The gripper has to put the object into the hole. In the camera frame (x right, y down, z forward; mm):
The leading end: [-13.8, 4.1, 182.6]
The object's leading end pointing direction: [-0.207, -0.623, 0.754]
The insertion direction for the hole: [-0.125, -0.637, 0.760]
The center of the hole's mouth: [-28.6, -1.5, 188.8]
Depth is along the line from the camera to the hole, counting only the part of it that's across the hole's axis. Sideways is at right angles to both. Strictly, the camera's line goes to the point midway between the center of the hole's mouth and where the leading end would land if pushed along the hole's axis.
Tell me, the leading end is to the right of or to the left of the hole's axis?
right
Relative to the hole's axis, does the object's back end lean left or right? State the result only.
right
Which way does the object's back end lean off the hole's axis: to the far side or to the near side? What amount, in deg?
near side, 1°
